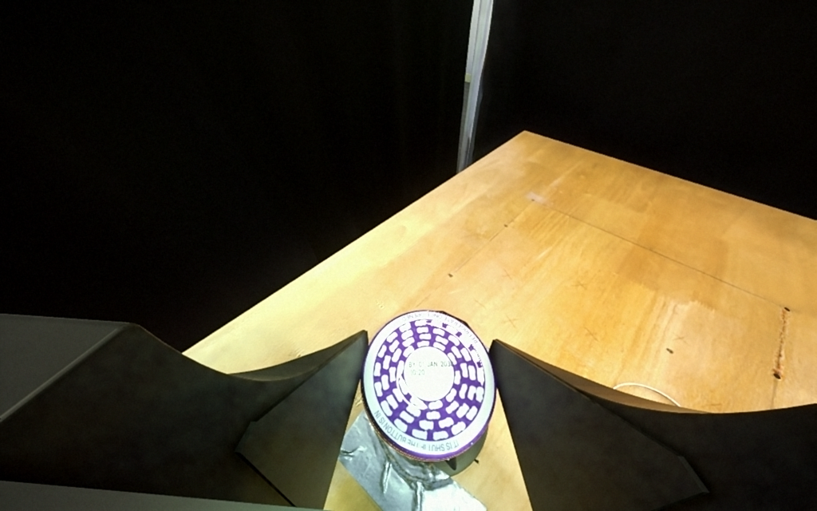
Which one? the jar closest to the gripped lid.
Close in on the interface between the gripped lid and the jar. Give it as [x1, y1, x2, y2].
[240, 171, 580, 511]
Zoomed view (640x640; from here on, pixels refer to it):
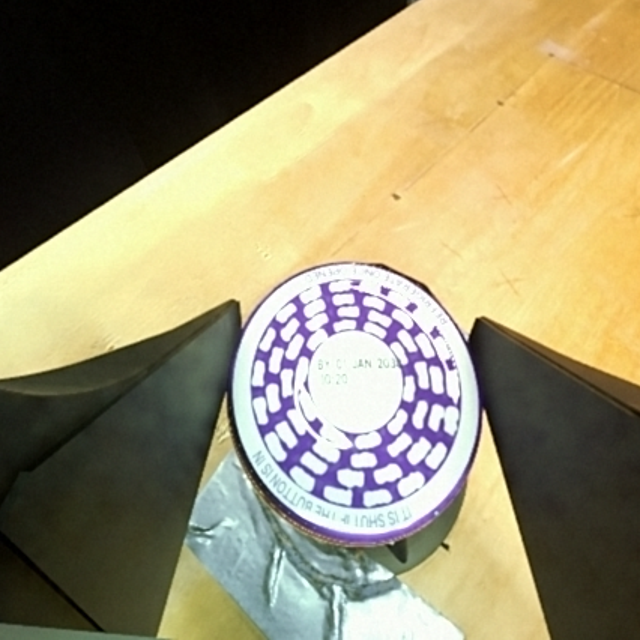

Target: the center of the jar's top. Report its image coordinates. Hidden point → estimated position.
[363, 353]

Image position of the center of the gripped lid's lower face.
[352, 385]

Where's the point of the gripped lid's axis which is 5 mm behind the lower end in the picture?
[354, 380]

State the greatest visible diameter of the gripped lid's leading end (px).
279 px

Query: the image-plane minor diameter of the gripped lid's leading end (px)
248 px

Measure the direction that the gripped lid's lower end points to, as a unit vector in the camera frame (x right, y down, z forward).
[-0.06, 0.61, 0.79]

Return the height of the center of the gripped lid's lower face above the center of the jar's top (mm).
7.4 mm

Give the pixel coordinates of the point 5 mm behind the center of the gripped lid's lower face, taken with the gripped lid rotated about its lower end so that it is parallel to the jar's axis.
[352, 380]

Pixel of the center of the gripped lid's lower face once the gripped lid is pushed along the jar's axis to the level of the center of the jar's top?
[352, 392]

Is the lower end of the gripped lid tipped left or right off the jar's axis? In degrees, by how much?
Left, 6 deg

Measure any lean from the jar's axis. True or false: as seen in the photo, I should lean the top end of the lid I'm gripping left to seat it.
True

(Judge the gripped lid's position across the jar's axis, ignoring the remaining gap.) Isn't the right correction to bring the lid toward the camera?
No

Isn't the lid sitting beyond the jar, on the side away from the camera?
No
